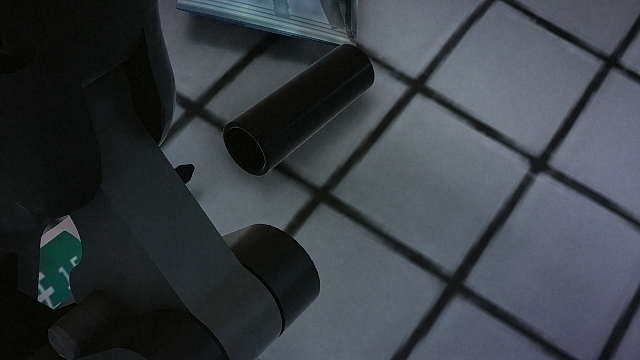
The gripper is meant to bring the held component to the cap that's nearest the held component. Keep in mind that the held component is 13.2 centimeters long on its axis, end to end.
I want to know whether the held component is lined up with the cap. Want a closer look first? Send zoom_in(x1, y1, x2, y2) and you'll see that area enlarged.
zoom_in(160, 70, 300, 210)
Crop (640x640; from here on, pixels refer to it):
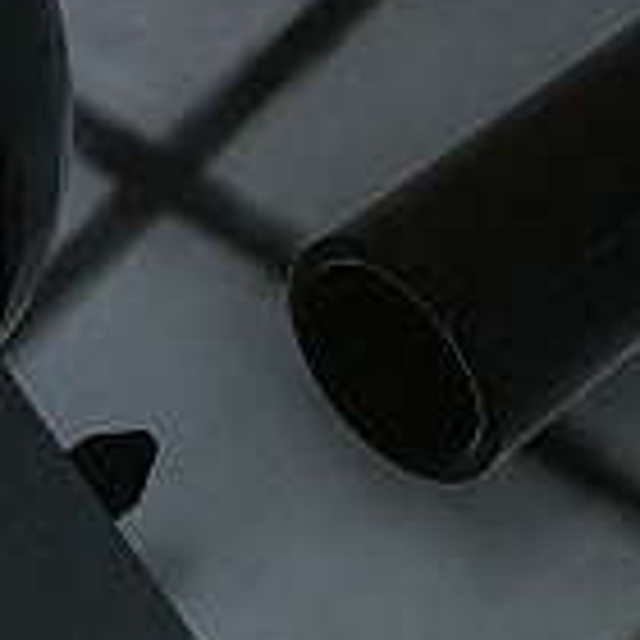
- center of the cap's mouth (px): [388, 365]
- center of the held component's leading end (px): [146, 442]
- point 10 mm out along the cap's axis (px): [253, 468]
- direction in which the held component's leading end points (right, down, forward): [0.56, -0.50, 0.66]
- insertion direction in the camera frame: [0.65, -0.53, 0.55]
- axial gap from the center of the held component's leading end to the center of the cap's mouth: 13.1 mm
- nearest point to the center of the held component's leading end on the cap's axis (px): [211, 500]
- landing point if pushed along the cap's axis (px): [325, 309]
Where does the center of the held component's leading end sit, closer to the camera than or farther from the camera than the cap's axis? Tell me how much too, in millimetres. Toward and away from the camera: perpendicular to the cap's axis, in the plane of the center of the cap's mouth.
1.7 mm farther
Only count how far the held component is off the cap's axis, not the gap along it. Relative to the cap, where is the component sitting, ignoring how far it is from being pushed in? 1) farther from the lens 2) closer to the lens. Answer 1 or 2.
1
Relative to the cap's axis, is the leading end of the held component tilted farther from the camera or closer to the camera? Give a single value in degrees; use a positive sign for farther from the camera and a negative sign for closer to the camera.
8
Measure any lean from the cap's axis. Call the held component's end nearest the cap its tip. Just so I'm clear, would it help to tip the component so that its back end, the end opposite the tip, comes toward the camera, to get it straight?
No
